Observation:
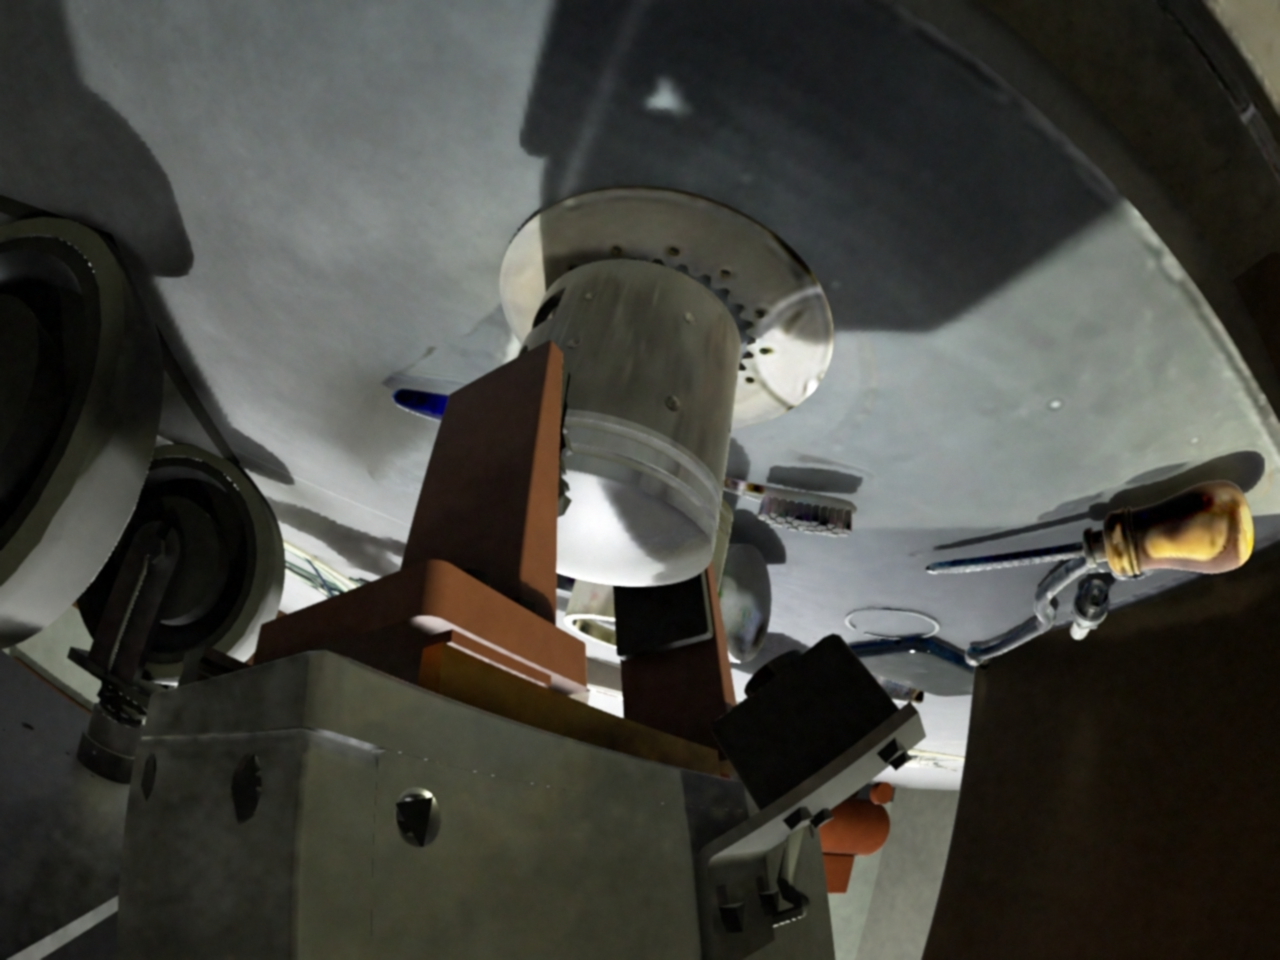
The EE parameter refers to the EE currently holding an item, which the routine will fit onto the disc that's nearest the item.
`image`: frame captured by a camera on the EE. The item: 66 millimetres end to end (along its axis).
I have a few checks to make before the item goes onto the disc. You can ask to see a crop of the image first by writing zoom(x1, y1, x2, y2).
zoom(300, 80, 1050, 830)
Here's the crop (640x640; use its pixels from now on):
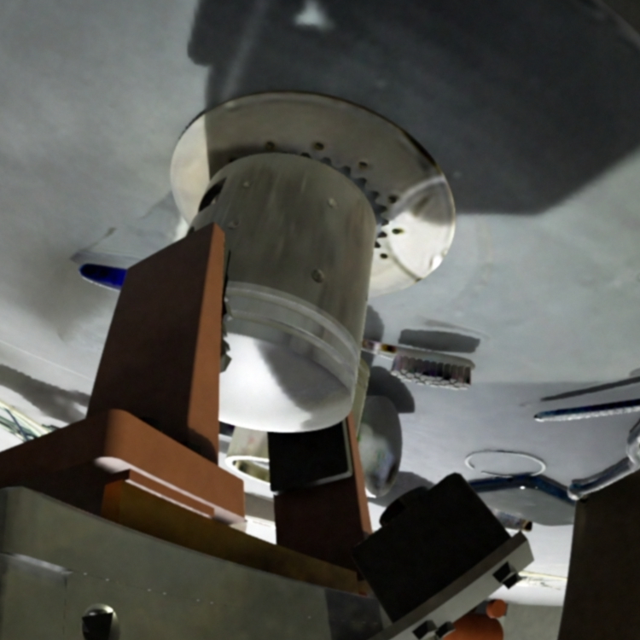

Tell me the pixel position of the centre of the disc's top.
[306, 215]

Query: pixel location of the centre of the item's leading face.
[288, 222]

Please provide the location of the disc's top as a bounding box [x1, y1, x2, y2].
[170, 92, 454, 298]

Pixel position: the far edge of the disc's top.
[281, 288]

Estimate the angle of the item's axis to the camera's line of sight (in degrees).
47 deg

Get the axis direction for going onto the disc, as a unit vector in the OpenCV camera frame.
[0.24, -0.86, 0.45]

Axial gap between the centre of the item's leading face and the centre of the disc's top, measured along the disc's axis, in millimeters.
6.2 mm

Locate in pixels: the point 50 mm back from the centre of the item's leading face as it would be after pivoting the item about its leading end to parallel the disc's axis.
[243, 357]

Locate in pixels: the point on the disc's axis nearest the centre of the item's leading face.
[302, 228]

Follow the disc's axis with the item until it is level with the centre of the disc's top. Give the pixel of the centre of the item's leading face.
[292, 208]

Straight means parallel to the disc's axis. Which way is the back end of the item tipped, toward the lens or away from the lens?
Toward the lens

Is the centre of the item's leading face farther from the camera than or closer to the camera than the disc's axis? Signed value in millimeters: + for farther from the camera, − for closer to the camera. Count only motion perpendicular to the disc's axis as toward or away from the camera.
-1.0

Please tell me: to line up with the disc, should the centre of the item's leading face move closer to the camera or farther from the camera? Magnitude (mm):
Farther, 1.0 mm

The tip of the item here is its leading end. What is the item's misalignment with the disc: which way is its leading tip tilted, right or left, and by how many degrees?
Left, 2 degrees

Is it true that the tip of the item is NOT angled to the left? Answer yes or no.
no
